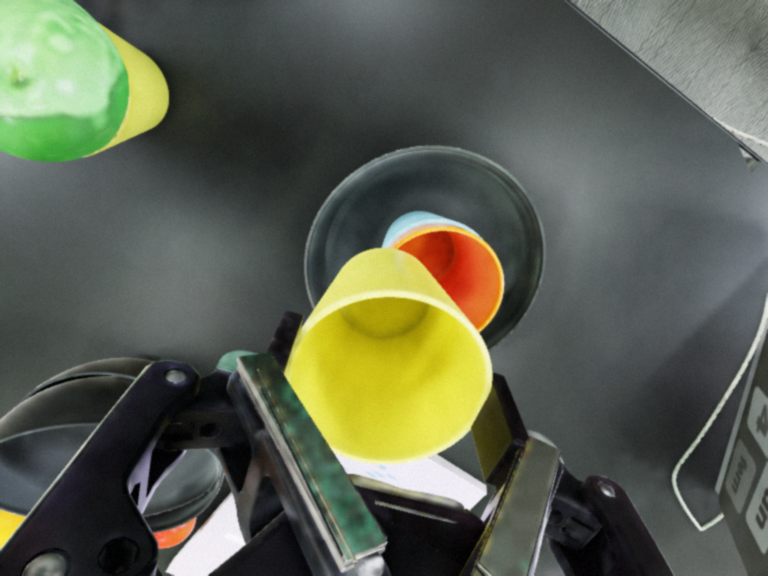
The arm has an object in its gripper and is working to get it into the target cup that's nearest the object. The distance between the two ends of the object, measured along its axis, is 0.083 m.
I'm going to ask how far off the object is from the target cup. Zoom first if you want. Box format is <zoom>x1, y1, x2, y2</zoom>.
<zoom>130, 110, 560, 540</zoom>
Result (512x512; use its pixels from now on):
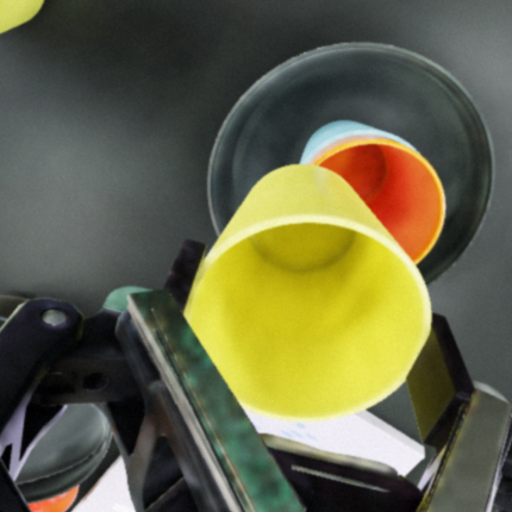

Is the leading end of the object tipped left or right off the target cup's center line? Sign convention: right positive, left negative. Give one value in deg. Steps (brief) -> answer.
Leading end at (302, 219)
50 mm back along its center line: (304, 274)
If it were straight, that would be at (309, 270)
The difference has a component of 5.7 px left
At about 2.68 px/mm, that's 5.7 / 2.68 = 2.1 mm
Its rear end leans asin(2.1 / 50) = 2° that way, so its leading end points right
Final answer: 2

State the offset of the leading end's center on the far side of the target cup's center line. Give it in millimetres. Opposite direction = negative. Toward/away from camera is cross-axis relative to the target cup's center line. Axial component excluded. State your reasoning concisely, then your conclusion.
Leading end at (302, 219), target cup at (368, 215)
Gap along the axis ≈ 17.9 mm
Pushed straight in, it lands at (300, 205)
Its miss has a component of 29.5 px closer to the camera
Scale that way ≈ 1.86 px/mm
Offset = 29.5 / 1.86 = 15.9 mm
Final answer: -15.9

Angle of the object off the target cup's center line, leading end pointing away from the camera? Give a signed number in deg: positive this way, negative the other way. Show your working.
If it were straight, the object would be seen about 23° from end-on
It's seen about 24° from end-on
Its rear end leans 24 - 23 = 1° farther from the camera, so its leading end points closer to the camera
Final answer: -1

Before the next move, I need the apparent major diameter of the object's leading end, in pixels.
118 px

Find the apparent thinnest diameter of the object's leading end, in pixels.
107 px

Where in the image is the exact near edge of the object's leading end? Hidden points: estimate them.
(283, 165)

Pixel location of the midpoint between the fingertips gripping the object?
(309, 285)

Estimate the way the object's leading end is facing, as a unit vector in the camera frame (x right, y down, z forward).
[-0.02, -0.40, 0.92]

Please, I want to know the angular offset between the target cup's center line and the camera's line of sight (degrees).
24°

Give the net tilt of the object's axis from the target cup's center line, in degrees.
3°
